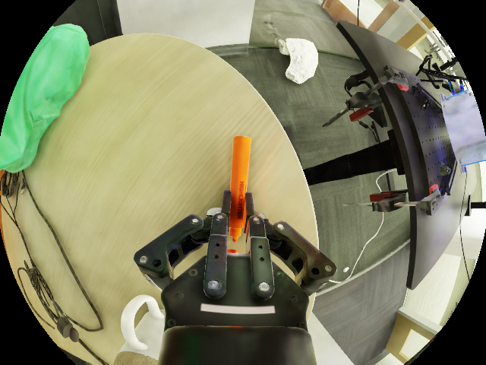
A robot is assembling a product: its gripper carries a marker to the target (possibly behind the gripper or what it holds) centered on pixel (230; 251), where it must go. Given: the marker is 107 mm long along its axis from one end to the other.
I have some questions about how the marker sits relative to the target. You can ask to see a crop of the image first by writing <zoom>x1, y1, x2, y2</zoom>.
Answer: <zoom>190, 200, 290, 300</zoom>
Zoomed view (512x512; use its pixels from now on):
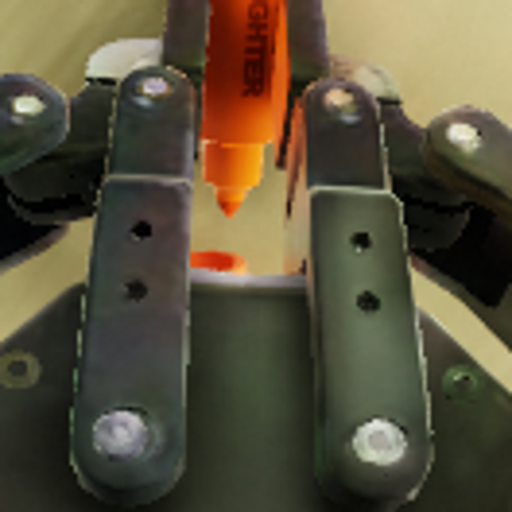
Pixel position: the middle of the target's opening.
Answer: x=205, y=261
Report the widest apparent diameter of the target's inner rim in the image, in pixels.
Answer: 60
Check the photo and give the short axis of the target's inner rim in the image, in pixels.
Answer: 19
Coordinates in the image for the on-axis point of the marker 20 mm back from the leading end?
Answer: x=234, y=125
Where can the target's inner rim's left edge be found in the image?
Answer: x=175, y=262
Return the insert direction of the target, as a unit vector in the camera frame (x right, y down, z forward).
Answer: [0.02, 1.00, -0.07]
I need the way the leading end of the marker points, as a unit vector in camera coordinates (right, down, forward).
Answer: [-0.07, 1.00, 0.01]
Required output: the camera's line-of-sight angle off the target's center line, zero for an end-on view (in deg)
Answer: 71
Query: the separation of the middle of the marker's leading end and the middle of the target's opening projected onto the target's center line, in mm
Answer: 9.0
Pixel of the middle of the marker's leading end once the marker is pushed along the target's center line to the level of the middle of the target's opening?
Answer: x=229, y=262
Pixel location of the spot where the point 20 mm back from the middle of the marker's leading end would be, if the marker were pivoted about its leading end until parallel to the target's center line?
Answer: x=226, y=123
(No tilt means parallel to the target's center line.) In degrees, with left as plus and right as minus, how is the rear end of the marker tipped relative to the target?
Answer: -5°
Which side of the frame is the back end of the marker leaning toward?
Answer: Right
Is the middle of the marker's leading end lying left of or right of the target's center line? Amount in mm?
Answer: 4.7 mm right
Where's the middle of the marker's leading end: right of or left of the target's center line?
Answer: right
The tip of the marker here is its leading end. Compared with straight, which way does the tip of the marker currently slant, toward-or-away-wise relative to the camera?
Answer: Away from the camera
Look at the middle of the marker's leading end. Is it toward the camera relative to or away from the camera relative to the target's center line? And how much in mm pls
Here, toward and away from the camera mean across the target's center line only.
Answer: Hard to tell from this view: somewhere between 5.0 mm toward and 6.0 mm away. A closer look or another angle would help.
